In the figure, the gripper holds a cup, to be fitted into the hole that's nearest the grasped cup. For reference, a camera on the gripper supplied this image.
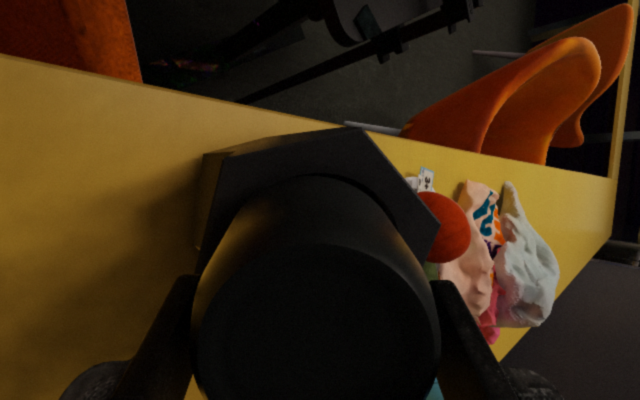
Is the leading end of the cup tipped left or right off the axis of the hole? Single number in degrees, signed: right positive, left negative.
3
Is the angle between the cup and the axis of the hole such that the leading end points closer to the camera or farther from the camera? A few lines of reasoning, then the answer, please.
Leading end at (312, 262)
50 mm back along its center line: (313, 315)
If it were straight, that would be at (325, 337)
The difference has a component of 22.8 px closer to the camera
At about 2.87 px/mm, that's 22.8 / 2.87 = 7.9 mm
Its tail end leans asin(7.9 / 50) = 9° that way, so its leading end points farther from the camera
Answer: Farther
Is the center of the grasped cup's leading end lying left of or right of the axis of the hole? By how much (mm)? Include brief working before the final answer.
Leading end at (312, 262), hole at (319, 253)
Gap along the axis ≈ 8.8 mm
Pushed straight in, it lands at (311, 253)
Its miss has a component of 8.0 px left
Scale that way ≈ 2.04 px/mm
Offset = 8.0 / 2.04 = 3.9 mm
Answer: Left, 3.9 mm
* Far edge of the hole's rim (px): (333, 324)
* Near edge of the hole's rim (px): (302, 172)
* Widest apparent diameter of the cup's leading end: 176 px
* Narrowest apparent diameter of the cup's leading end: 166 px
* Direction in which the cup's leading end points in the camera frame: [-0.03, -0.11, 0.99]
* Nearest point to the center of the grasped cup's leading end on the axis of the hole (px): (321, 262)
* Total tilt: 10°
